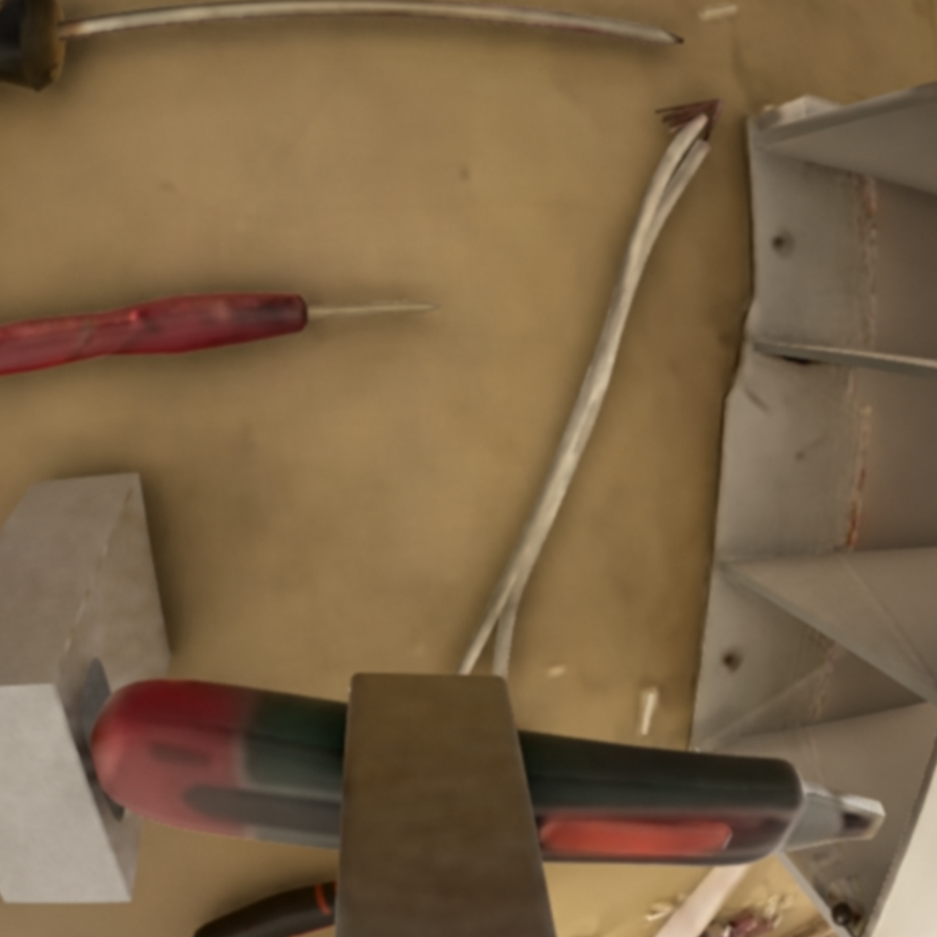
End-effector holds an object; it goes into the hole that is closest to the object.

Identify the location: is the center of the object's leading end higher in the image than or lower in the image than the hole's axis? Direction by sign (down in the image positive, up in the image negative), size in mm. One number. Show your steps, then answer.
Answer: Leading end at (109, 743), hole at (107, 742)
Gap along the axis ≈ 2.6 mm
Pushed straight in, it lands at (96, 744)
Its miss has a component of 1.8 px down in the image
Scale that way ≈ 5.12 px/mm
Offset = 1.8 / 5.12 = 0.4 mm
Answer: 0.4

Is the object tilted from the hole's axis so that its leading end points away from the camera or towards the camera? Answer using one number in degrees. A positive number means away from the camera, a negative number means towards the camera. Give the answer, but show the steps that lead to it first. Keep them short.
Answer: If it were straight, the object would be seen about 74° from end-on
It's seen about 66° from end-on
Its rear end leans 74 - 66 = 8° towards the camera, so its leading end points away from the camera
Answer: 8

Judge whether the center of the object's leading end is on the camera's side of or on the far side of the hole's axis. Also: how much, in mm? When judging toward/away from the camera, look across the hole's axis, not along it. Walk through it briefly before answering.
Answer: Leading end at (109, 743), hole at (107, 742)
Gap along the axis ≈ 2.6 mm
Pushed straight in, it lands at (96, 744)
Its miss has a component of 11.0 px towards the camera
Scale that way ≈ 1.39 px/mm
Offset = 11.0 / 1.39 = 7.9 mm
Answer: Camera's side, 7.9 mm
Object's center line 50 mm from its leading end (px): (368, 780)
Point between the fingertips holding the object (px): (422, 762)
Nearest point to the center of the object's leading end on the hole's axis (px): (119, 741)
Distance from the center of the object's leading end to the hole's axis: 7.9 mm
